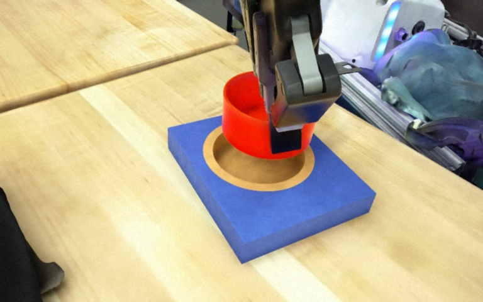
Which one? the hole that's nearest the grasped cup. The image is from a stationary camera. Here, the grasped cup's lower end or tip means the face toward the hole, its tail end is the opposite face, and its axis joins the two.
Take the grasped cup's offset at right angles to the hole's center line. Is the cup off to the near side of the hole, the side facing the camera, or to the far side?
far

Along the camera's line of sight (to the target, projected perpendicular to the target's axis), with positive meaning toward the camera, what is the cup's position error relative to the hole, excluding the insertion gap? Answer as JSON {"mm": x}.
{"mm": -13}

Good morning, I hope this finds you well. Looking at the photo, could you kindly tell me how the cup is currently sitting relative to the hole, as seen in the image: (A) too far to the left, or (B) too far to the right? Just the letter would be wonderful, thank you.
B
